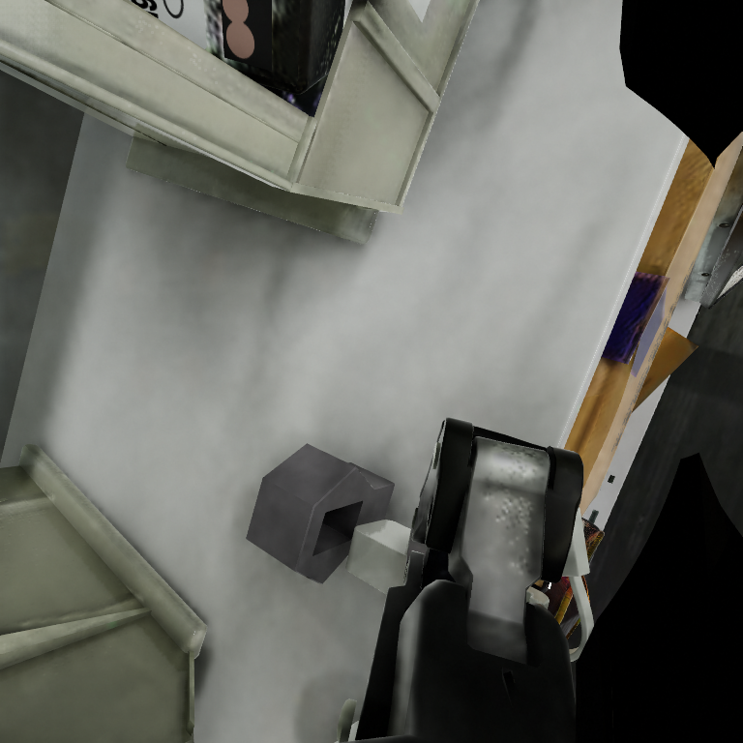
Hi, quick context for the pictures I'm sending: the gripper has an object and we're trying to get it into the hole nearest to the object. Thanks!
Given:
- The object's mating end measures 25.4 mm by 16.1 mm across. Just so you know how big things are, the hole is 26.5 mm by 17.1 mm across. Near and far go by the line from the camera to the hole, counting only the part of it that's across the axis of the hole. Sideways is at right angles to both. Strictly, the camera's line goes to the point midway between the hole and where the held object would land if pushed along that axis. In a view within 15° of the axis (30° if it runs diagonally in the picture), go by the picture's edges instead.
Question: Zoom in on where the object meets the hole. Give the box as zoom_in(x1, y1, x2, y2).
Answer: zoom_in(270, 430, 440, 600)
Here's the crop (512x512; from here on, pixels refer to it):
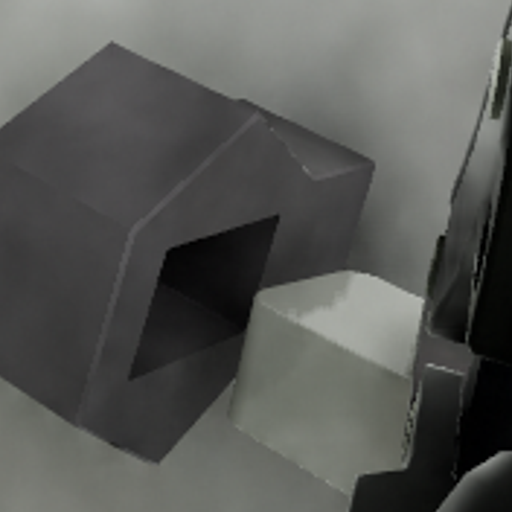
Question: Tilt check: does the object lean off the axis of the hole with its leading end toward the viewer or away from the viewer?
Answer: Away
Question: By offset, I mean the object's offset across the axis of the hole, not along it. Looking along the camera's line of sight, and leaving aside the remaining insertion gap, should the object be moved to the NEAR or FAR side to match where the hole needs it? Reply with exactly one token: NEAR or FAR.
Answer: NEAR
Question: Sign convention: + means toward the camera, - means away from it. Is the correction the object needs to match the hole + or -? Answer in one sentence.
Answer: The correction is +.
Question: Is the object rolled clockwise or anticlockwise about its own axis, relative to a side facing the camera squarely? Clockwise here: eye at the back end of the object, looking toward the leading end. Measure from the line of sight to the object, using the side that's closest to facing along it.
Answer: Anticlockwise
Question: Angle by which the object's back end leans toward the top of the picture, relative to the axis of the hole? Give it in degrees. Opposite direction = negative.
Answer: +0.9
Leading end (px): [287, 336]
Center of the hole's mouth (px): [208, 292]
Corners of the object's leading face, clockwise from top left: [245, 290], [350, 267], [325, 378], [218, 412]
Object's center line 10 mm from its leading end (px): [346, 368]
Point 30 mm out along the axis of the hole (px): [410, 406]
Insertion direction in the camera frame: [-0.82, -0.28, 0.50]
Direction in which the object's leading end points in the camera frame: [-0.76, -0.19, 0.62]
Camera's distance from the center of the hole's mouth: 19.2 cm
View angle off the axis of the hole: 63.8°
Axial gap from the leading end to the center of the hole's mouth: 6.7 mm
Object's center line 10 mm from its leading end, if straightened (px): [350, 372]
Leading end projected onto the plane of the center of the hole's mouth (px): [247, 313]
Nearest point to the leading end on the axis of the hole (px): [250, 316]
